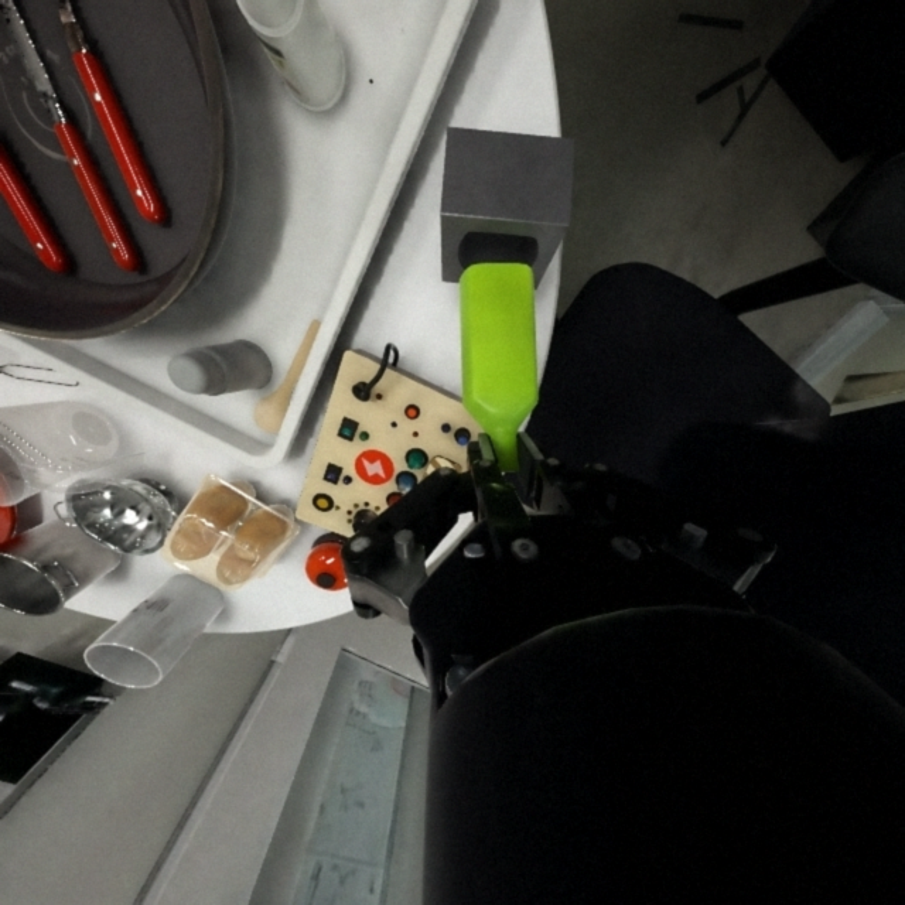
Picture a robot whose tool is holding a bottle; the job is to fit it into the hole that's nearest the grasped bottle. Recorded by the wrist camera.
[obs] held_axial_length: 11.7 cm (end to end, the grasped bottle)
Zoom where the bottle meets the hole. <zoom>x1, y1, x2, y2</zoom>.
<zoom>320, 150, 720, 550</zoom>
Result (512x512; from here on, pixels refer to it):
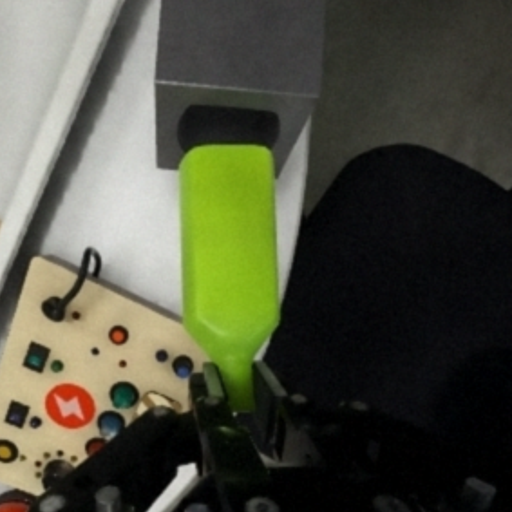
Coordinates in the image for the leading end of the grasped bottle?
[224, 167]
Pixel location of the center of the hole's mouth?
[227, 135]
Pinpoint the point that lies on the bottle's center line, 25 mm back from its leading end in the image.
[226, 217]
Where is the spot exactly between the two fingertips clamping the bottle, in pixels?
[229, 381]
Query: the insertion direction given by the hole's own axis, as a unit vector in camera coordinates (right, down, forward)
[0.08, -1.00, 0.06]
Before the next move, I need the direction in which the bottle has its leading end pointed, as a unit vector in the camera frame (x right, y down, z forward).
[-0.02, -1.00, 0.08]
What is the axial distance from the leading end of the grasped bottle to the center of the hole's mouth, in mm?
16
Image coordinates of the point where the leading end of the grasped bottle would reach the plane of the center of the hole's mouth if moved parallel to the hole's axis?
[227, 134]
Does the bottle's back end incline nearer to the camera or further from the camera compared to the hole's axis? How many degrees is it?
1° nearer
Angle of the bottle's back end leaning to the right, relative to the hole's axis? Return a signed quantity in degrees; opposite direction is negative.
6
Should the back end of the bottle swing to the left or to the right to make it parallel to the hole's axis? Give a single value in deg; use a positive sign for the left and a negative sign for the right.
6
